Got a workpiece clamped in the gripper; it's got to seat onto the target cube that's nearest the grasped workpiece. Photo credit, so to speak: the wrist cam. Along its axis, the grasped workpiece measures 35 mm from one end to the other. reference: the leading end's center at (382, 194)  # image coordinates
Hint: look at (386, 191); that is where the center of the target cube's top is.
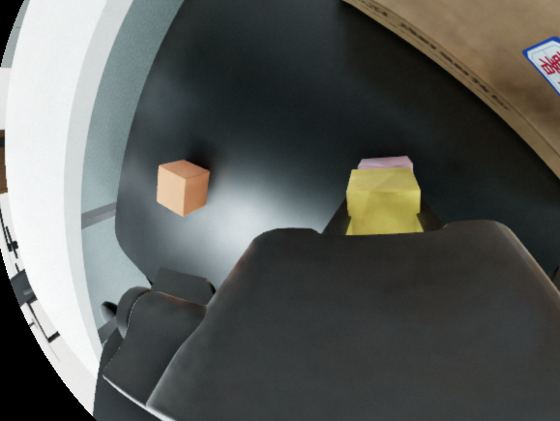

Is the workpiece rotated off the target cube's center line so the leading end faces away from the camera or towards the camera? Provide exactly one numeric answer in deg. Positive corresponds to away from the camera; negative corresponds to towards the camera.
-8
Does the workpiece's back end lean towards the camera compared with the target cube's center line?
no
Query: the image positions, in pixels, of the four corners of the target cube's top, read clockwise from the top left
(357, 165), (413, 162), (415, 215), (361, 219)
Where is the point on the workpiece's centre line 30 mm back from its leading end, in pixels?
(383, 218)
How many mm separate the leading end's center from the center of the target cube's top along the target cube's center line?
Can't tell exactly when looking along the axis: about 0 to 13 mm. A side view would settle it.
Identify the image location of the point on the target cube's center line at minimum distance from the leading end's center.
(387, 193)
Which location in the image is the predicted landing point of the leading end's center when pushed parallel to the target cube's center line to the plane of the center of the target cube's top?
(382, 192)
